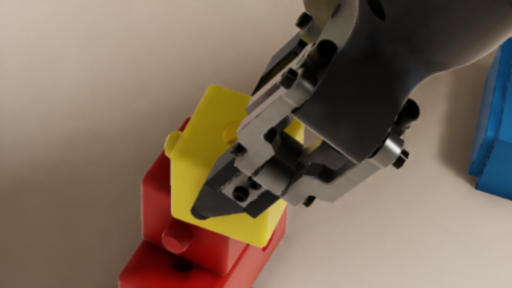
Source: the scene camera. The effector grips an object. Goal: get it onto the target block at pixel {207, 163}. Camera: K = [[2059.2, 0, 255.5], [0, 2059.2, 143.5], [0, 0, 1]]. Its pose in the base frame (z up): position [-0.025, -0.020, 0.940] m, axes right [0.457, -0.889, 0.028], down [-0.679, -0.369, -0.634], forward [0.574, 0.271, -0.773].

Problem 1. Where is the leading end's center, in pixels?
(236, 197)

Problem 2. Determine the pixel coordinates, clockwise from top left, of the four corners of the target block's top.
(188, 113), (273, 148), (227, 216), (141, 179)

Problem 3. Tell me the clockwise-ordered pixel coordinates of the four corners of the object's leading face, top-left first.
(209, 145), (301, 176), (264, 251), (169, 218)

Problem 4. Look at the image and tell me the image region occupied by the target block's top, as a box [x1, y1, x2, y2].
[141, 113, 273, 216]

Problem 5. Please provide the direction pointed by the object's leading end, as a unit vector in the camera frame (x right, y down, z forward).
[-0.03, 0.62, 0.78]

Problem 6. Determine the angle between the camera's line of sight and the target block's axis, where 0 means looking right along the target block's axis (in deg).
39°

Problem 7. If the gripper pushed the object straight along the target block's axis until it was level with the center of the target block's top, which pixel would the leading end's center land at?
(236, 200)

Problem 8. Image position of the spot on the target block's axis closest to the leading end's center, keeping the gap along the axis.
(207, 160)

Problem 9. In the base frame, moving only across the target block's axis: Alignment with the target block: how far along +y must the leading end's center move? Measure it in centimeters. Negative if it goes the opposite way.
1.61

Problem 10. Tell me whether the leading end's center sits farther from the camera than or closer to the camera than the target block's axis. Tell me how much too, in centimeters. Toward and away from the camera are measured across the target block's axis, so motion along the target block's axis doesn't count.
closer, 1.57 cm

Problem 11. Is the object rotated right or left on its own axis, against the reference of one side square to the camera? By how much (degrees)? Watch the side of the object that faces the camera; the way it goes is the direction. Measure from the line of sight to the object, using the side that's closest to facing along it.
left, 21°

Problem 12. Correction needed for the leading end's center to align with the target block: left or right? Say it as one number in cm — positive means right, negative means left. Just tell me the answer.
-1.01

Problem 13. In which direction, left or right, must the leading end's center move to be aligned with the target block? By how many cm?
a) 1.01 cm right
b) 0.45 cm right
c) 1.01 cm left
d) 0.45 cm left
c

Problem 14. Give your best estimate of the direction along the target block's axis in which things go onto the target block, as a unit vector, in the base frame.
[0.00, 0.00, -1.00]

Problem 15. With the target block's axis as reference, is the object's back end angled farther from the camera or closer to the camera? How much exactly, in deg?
closer, 1°

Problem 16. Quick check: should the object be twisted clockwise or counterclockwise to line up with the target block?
clockwise

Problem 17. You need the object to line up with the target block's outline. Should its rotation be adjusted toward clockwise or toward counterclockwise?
It should be adjusted toward clockwise.

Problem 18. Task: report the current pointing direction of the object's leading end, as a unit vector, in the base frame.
[0.01, 0.00, -1.00]
